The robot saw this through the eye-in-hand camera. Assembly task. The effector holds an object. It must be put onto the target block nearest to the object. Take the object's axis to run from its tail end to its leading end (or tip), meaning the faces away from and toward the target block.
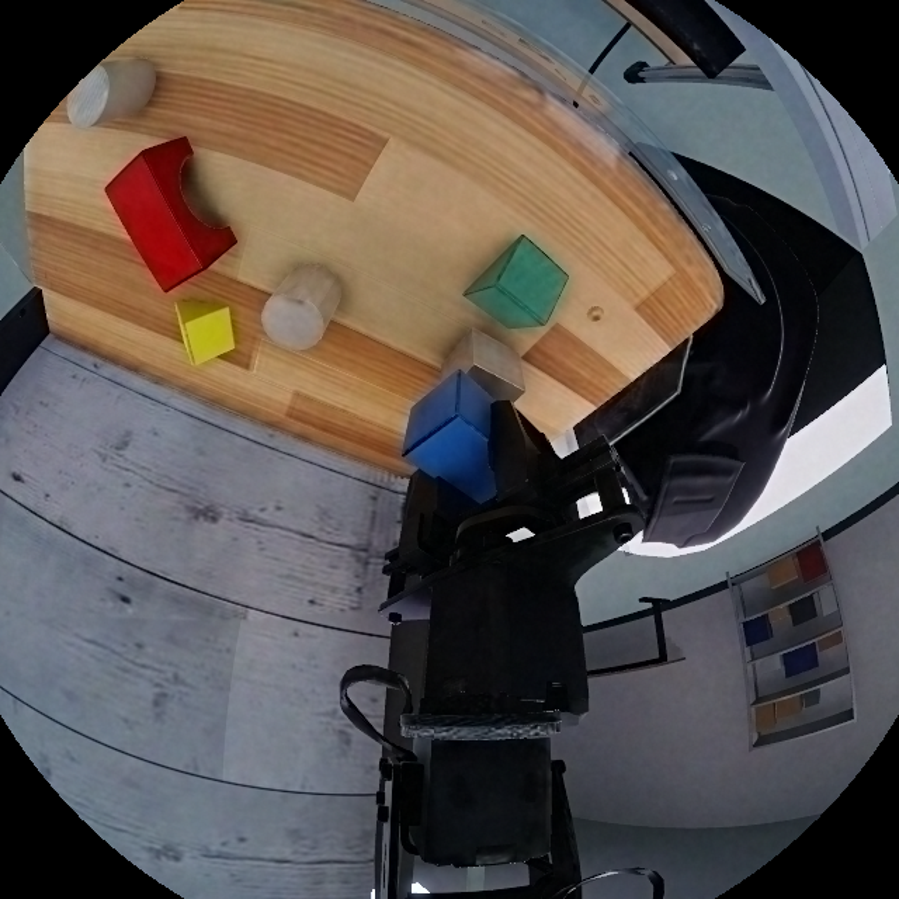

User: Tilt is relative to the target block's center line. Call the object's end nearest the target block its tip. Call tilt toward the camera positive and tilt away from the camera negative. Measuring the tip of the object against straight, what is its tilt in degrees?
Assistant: -8°
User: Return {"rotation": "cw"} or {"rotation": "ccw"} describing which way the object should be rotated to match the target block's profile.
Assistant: {"rotation": "ccw"}
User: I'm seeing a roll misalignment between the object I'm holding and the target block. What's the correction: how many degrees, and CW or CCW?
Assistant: 13° CCW
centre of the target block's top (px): (482, 397)
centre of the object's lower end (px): (483, 429)
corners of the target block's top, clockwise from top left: (473, 363), (527, 391), (489, 427), (437, 404)
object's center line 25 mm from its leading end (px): (485, 473)
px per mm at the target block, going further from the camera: 1.5
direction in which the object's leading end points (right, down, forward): [0.04, -0.70, 0.71]
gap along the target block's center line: 18.0 mm
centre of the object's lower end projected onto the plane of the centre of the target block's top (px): (482, 400)
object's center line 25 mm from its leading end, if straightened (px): (485, 478)
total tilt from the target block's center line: 8 deg
